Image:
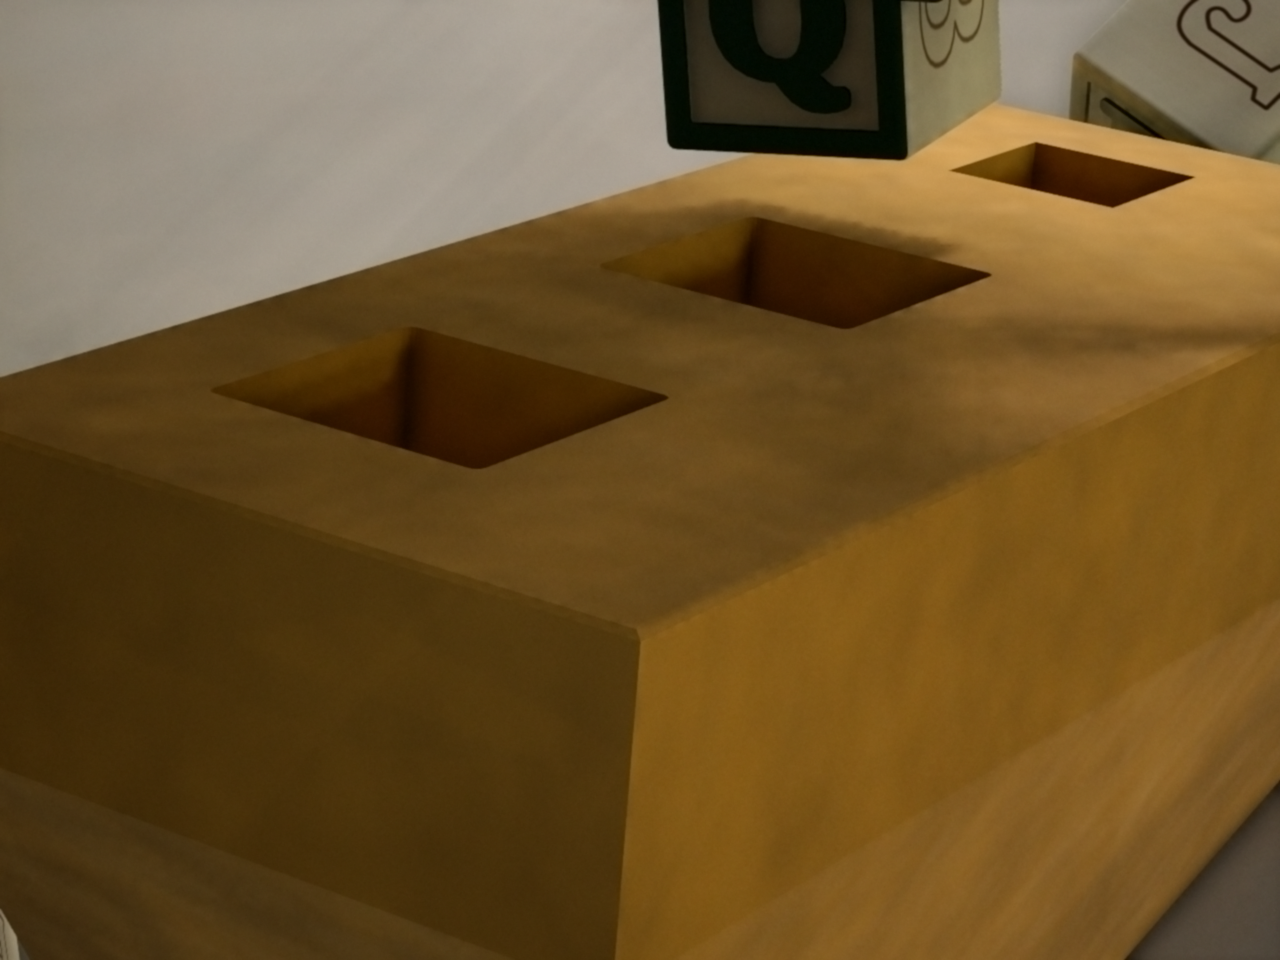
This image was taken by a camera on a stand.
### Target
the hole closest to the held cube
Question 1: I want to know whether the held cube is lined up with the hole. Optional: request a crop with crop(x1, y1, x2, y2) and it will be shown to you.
crop(370, 0, 1130, 760)
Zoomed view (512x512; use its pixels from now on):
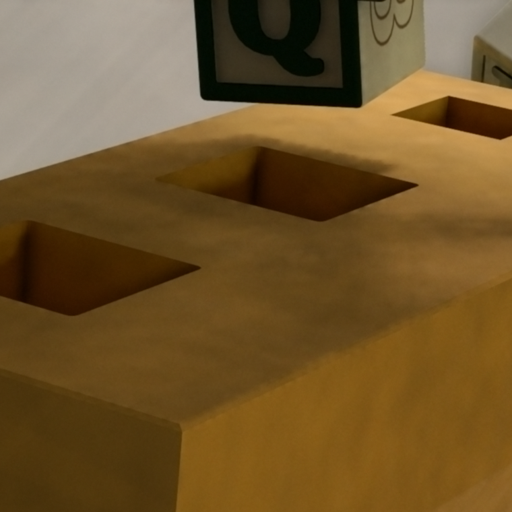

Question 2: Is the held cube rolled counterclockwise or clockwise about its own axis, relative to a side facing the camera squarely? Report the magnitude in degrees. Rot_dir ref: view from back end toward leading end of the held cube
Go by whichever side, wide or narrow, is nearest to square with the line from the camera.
24 degrees clockwise

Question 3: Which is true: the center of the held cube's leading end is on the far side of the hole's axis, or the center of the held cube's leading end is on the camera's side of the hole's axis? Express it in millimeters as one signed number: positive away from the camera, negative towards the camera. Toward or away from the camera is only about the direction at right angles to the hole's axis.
15

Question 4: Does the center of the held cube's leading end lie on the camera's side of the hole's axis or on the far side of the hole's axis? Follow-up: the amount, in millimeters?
15 mm to the far side

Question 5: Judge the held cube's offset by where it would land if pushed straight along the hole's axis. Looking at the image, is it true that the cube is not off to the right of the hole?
No

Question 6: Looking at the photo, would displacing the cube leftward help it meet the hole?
Yes

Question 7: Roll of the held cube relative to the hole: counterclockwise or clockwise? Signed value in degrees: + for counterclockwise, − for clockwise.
8

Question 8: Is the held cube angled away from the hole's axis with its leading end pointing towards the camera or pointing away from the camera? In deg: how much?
1 degree away

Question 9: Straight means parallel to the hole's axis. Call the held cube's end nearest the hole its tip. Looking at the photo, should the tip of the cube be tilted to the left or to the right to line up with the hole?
To the left.
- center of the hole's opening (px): (287, 182)
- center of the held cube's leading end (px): (314, 84)
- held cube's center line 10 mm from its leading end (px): (311, 27)
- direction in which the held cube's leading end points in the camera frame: [0.07, 0.94, 0.32]

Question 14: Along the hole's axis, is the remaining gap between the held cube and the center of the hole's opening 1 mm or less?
no
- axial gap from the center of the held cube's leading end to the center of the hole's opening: 14 mm
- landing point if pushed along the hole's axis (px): (307, 160)
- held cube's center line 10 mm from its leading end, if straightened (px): (320, 27)
